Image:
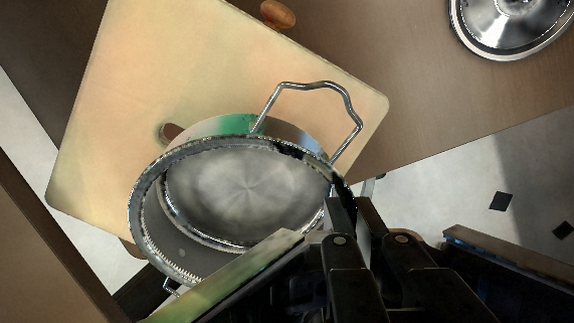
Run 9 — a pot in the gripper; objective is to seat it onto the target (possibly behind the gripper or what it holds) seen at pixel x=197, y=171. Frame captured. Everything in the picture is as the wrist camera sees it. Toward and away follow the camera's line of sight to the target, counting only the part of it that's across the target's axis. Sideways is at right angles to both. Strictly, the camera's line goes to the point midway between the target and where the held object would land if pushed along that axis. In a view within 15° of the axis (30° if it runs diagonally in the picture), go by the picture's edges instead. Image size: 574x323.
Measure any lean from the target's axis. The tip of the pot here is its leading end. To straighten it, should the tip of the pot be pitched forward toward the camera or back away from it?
The tip should be pitched back away from the camera.
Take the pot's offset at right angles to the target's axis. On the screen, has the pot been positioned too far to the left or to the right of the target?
It has been positioned too far to the right.
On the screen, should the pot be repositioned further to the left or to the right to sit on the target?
It should be repositioned further to the left.
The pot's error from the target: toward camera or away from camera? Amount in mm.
Toward camera, 12.6 mm.
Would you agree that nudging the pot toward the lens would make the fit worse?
Yes
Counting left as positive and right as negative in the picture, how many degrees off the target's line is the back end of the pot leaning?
-7°
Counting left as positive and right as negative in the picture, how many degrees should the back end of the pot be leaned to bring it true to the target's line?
7°
